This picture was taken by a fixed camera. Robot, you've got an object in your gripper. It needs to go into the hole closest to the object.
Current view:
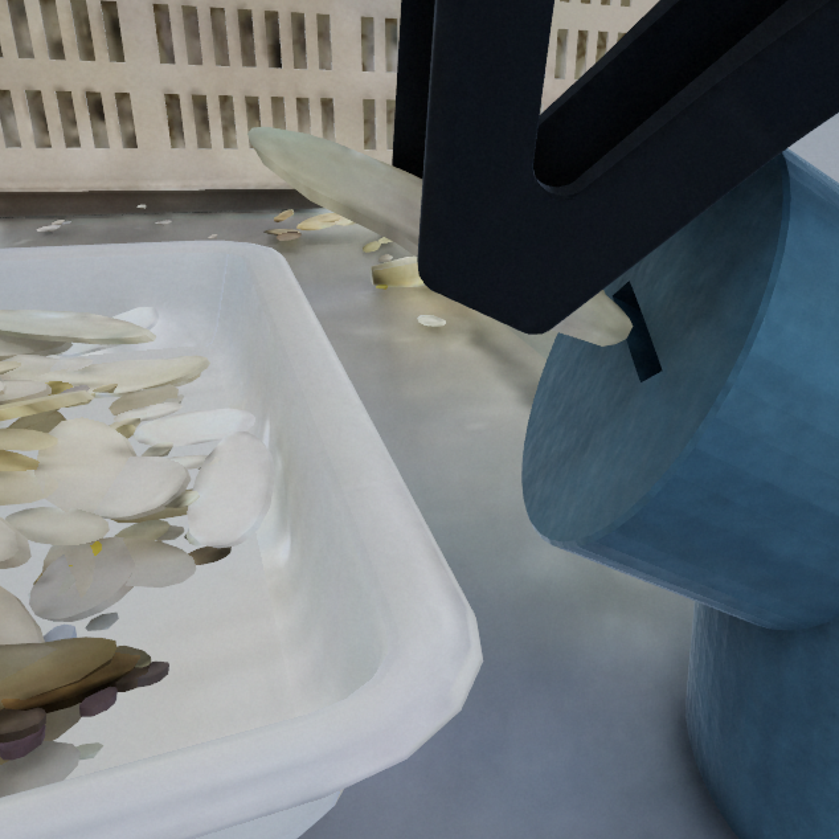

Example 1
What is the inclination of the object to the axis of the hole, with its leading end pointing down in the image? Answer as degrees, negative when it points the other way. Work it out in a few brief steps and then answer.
Leading end at x=626, y=324
30 mm back along its center line: x=411, y=216
If it were straight, that would be at x=409, y=210
The difference has a component of 4.5 px down in the image
At about 8.86 px/mm, that's 4.5 / 8.86 = 0.5 mm
Its rear end leans asin(0.5 / 30) = 1° that way, so its leading end points up in the image
=> -1
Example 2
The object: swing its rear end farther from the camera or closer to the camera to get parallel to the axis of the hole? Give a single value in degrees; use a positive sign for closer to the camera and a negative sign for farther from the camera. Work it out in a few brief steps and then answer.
If it were straight, the object would be seen about 69° from end-on
It's seen about 64° from end-on
Its rear end leans 69 - 64 = 5° closer to the camera, so its leading end points farther from the camera
=> -5
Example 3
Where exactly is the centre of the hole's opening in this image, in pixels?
x=635, y=329
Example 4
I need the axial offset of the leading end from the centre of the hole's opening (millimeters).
1.3
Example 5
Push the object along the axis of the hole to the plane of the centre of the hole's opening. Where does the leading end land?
x=635, y=329
